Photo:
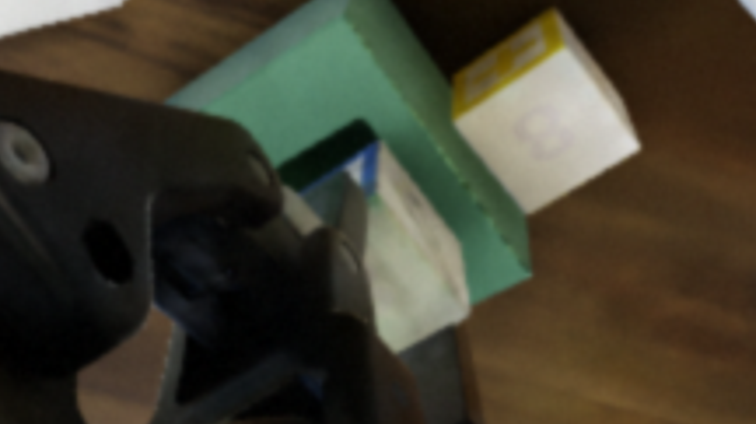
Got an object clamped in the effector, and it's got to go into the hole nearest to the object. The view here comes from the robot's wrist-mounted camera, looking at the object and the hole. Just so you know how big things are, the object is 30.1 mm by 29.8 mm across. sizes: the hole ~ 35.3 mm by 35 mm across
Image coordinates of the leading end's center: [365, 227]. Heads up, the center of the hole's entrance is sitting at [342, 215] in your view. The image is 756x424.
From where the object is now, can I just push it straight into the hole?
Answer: No. Swing the object's rear end 2° left and 8° farther from the camera, pivoting on its leading end. Move the object 5.3 mm left. Then push it straight in.
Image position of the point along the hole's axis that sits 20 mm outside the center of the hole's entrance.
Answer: [330, 265]
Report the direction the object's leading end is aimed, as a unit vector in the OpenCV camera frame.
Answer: [0.09, -0.34, 0.94]
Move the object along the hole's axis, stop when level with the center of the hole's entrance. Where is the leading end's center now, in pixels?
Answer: [366, 220]
